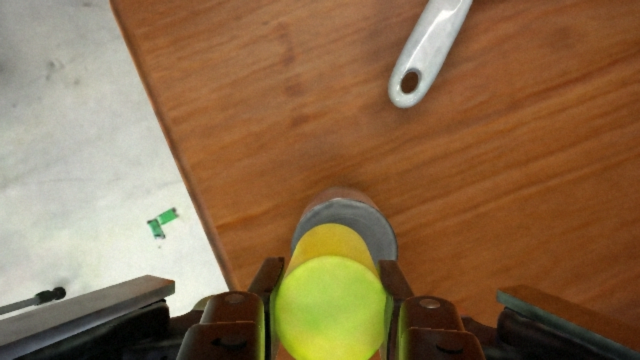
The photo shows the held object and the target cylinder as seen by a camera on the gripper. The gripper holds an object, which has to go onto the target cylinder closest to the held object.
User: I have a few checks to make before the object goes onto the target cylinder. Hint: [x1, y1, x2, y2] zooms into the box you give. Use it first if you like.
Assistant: [170, 110, 420, 360]
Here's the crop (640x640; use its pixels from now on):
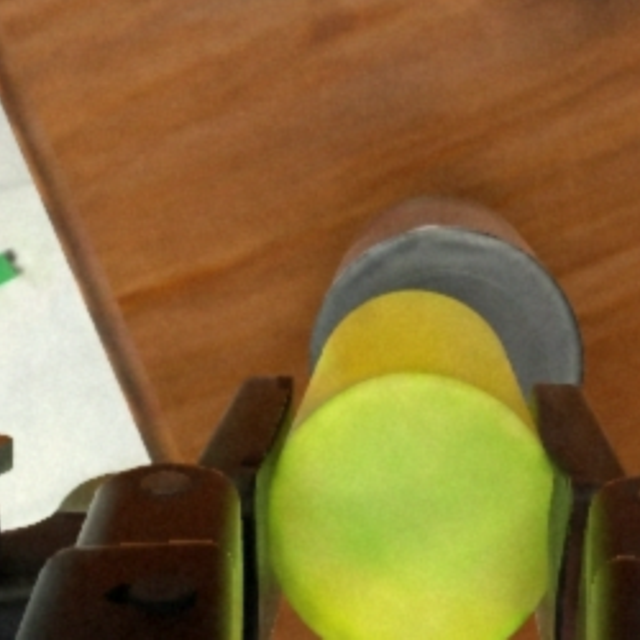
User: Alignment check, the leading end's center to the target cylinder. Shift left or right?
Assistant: Right
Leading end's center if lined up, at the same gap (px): (447, 372)
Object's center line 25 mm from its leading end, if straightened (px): (413, 434)
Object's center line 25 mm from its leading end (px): (413, 429)
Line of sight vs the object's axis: 13.0 deg
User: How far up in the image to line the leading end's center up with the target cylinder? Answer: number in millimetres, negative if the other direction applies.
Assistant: +2
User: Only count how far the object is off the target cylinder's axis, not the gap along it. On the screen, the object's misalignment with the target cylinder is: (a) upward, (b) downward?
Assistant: (b) downward
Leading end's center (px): (413, 385)
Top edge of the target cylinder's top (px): (446, 226)
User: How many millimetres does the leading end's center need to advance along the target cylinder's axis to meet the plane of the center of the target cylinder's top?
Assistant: Hard to tell when looking along the axis: about 0 to 10 mm. A side view would settle it.
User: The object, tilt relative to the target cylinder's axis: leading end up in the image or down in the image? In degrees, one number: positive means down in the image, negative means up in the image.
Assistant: +1.5
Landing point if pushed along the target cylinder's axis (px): (413, 377)
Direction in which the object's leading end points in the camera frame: [0.03, -0.04, 1.00]
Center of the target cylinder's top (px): (446, 364)
